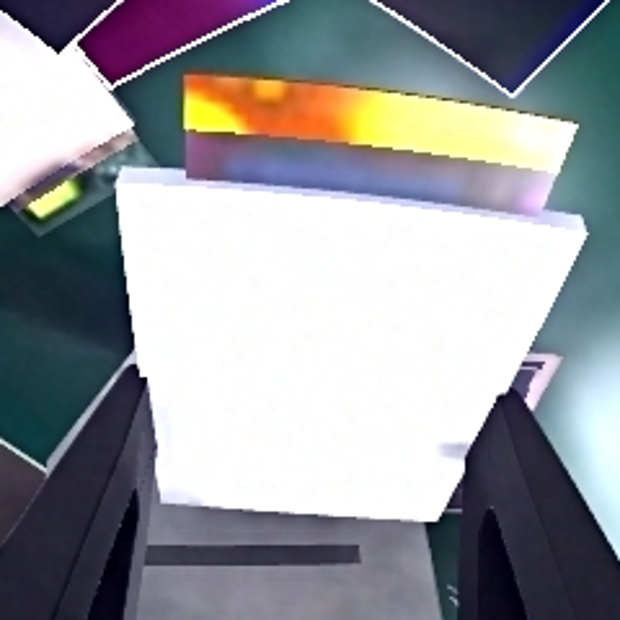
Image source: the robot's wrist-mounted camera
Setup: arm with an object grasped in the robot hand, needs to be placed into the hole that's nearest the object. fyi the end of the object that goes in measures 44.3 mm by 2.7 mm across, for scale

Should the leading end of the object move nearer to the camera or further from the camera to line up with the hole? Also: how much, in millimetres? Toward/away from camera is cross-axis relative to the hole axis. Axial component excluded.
0 mm
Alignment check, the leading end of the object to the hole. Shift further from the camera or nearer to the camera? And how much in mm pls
0 mm
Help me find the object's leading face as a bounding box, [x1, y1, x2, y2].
[164, 488, 433, 522]
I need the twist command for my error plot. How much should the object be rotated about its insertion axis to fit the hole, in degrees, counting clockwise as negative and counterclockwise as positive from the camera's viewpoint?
6°
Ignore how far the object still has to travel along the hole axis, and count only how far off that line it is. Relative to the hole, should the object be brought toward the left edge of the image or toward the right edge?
It should be brought toward the left edge.
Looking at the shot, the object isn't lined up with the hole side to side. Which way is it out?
Right
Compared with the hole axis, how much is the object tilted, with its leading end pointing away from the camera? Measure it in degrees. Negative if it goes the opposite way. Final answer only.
+6
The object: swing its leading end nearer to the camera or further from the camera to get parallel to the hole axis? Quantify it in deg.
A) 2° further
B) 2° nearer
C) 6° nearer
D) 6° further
C
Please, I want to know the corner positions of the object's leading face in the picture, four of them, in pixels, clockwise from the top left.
(166, 488), (432, 507), (433, 522), (164, 503)
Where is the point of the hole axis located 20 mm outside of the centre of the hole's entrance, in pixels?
(241, 496)
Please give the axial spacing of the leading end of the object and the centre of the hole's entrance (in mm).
20
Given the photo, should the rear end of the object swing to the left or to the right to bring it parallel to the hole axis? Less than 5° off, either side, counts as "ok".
ok
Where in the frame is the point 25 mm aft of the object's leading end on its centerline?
(317, 421)
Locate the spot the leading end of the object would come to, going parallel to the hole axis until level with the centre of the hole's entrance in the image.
(287, 565)
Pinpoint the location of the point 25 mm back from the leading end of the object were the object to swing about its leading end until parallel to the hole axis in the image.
(322, 406)
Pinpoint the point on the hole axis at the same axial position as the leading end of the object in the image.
(241, 494)
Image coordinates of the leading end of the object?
(300, 506)
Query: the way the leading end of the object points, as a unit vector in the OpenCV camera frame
[-0.14, 0.52, 0.84]
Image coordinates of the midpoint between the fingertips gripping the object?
(318, 399)
